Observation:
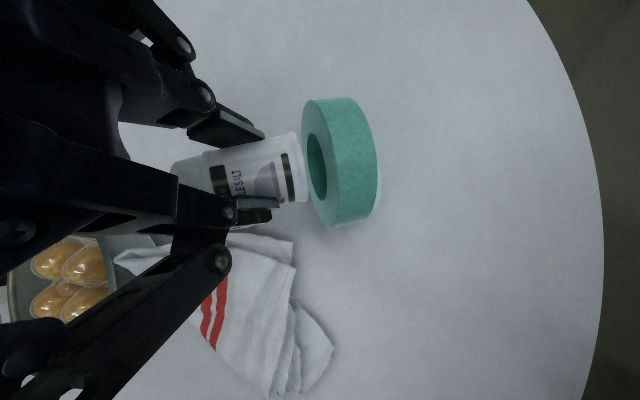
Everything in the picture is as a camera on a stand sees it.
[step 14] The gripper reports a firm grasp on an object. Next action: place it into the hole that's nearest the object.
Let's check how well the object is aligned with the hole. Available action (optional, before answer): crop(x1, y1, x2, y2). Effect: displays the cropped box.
crop(170, 110, 370, 310)
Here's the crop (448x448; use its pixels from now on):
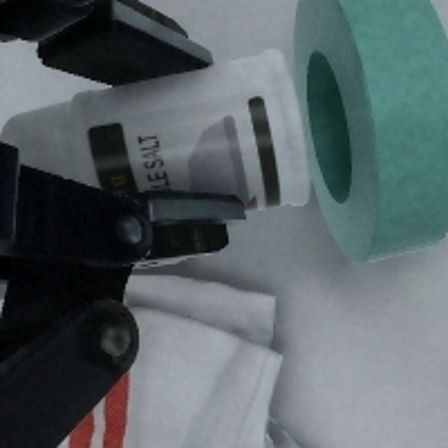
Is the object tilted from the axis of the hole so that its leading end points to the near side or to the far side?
near side
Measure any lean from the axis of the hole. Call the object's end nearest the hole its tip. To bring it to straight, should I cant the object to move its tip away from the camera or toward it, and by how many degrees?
Tip away from the camera, 2°
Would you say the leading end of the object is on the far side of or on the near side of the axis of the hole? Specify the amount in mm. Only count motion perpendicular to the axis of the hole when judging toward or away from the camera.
Unclear from this view: probably between 10.0 mm to the near side and 2.0 mm to the far side. A closer look or another angle would help.
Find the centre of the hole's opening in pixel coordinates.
(326, 129)
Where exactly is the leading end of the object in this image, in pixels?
(293, 128)
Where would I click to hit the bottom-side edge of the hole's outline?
(338, 204)
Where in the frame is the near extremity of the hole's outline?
(347, 126)
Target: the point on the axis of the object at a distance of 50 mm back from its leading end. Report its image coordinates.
(108, 160)
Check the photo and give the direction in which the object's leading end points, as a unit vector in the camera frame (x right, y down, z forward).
[0.96, -0.20, 0.18]
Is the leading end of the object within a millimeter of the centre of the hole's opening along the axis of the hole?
no
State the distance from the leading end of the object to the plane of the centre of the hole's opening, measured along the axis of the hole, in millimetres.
9.9 mm
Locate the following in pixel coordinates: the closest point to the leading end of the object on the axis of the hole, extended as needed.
(293, 135)
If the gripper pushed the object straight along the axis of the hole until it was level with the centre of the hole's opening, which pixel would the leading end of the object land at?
(326, 122)
